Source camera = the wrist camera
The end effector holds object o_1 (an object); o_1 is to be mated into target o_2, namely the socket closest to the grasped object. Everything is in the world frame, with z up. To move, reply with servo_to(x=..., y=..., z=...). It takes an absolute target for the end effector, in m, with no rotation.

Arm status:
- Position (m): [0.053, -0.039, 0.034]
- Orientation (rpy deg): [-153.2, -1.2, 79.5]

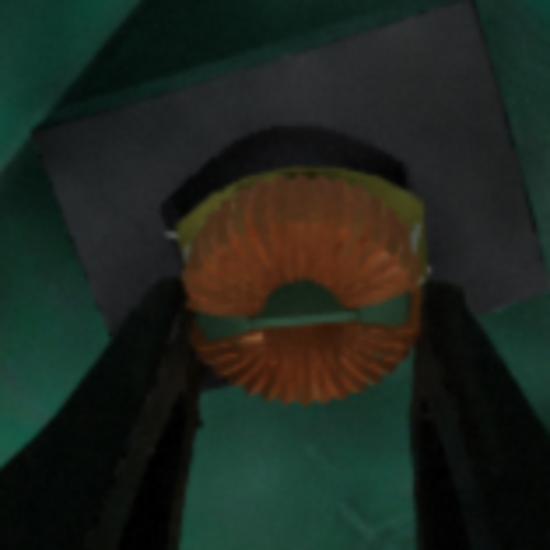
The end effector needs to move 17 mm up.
servo_to(x=0.053, y=-0.039, z=0.051)
